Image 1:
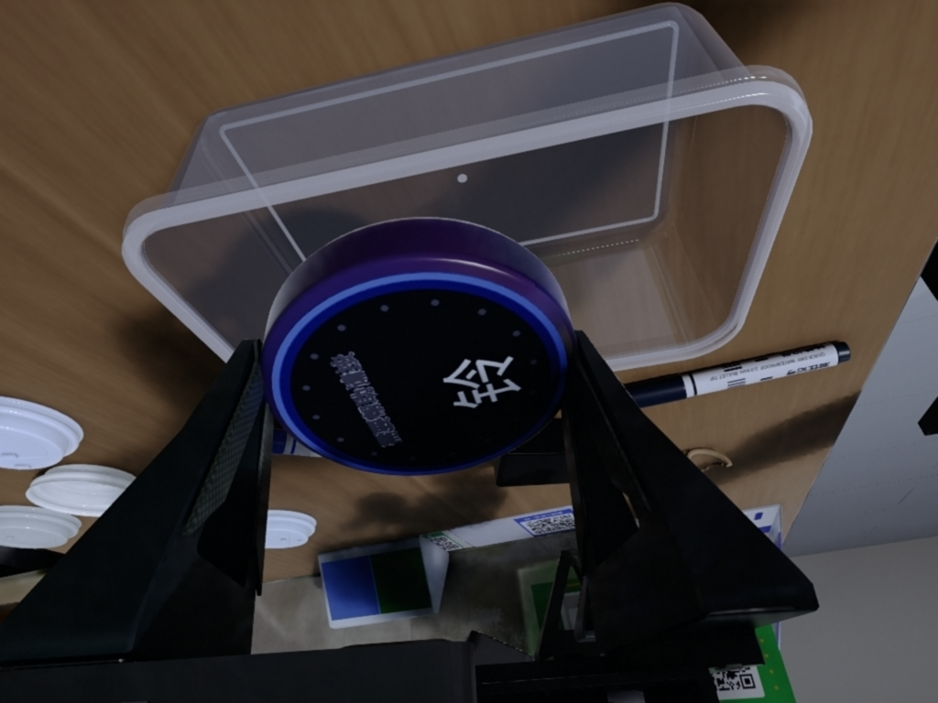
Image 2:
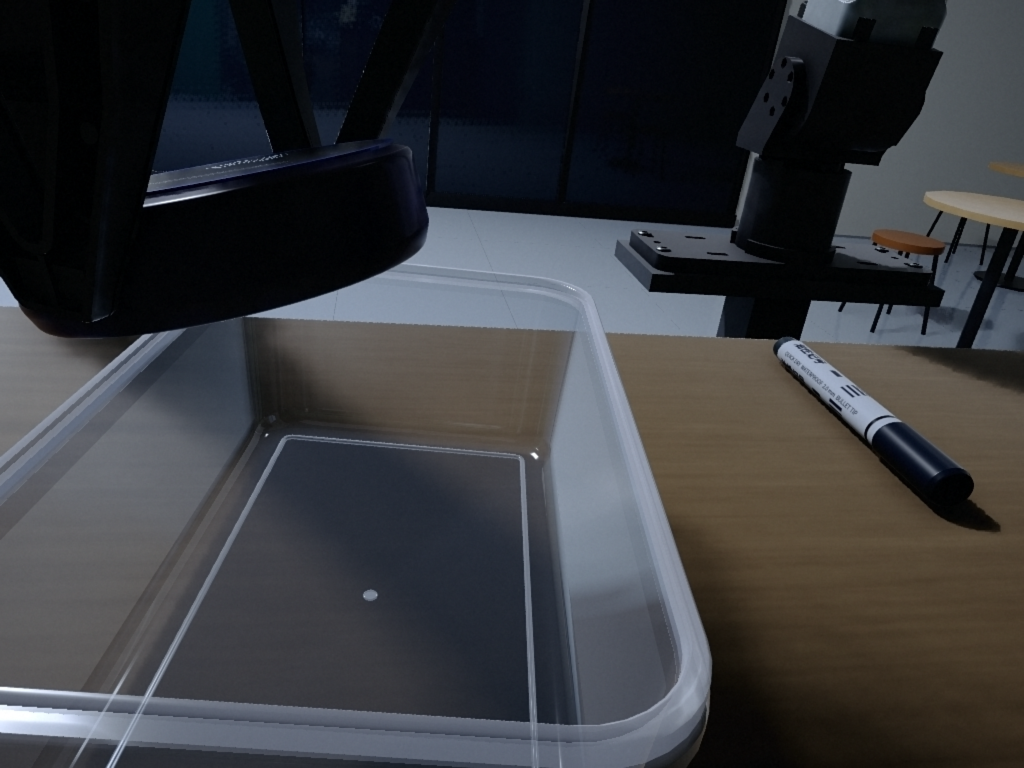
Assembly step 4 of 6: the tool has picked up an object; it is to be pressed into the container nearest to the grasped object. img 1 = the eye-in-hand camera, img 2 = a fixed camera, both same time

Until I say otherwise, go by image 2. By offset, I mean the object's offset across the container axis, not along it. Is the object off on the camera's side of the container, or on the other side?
the camera's side
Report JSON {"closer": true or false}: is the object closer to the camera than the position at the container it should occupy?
{"closer": true}
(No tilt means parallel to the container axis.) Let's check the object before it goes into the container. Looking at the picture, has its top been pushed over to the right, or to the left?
Left
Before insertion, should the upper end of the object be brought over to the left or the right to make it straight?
right
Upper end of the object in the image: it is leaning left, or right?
left
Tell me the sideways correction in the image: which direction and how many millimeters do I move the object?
Right, 28.3 mm
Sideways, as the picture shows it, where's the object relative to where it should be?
Too far left
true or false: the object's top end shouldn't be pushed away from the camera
true
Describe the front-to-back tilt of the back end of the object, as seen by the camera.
Leaning away from the camera
